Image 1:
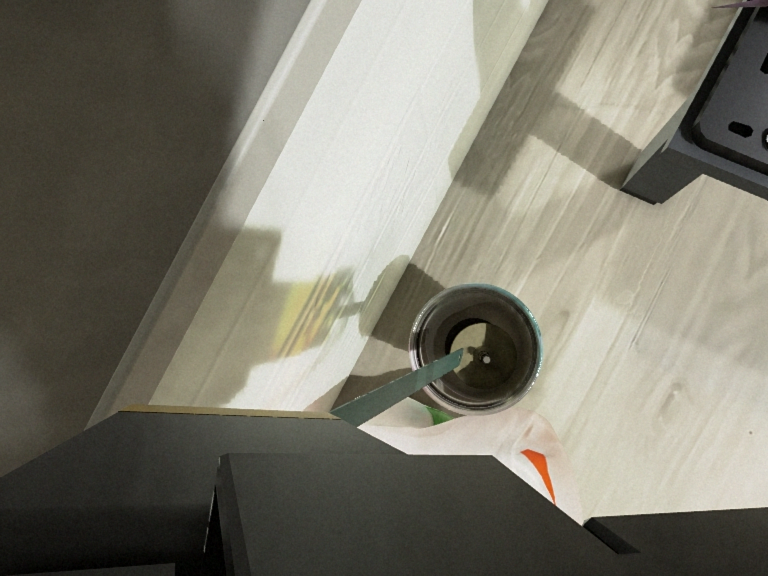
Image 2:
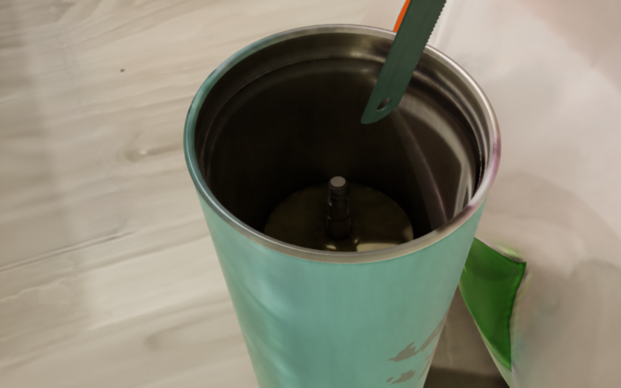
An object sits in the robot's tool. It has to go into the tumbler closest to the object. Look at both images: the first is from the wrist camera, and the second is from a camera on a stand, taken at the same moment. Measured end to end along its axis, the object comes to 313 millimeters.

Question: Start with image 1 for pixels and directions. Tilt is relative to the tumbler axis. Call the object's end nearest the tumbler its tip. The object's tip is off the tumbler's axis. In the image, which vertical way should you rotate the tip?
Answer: Down
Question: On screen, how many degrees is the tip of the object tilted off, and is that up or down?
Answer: 5°, up
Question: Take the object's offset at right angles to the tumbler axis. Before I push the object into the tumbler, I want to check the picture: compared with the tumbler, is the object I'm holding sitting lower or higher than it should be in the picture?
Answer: lower
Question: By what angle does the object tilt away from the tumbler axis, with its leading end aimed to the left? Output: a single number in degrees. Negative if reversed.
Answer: -11
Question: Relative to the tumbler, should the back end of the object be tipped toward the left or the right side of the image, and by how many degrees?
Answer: Toward the right side, 11 degrees
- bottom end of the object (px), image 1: (462, 354)
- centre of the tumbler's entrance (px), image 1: (474, 348)
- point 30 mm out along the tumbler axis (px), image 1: (473, 349)
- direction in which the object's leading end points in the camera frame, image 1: [0.39, 0.00, 0.92]
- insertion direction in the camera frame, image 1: [0.20, 0.09, 0.98]
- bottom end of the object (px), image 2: (373, 121)
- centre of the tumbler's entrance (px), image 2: (342, 126)
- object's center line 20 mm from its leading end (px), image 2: (394, 75)
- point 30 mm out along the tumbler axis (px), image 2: (345, 49)
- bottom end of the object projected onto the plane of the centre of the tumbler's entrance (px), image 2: (372, 132)
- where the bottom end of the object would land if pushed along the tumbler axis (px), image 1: (462, 354)
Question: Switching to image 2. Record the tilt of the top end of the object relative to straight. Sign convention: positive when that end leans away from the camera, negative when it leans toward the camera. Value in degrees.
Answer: -3°
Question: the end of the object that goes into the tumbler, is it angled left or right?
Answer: left
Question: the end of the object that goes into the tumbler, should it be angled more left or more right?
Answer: right
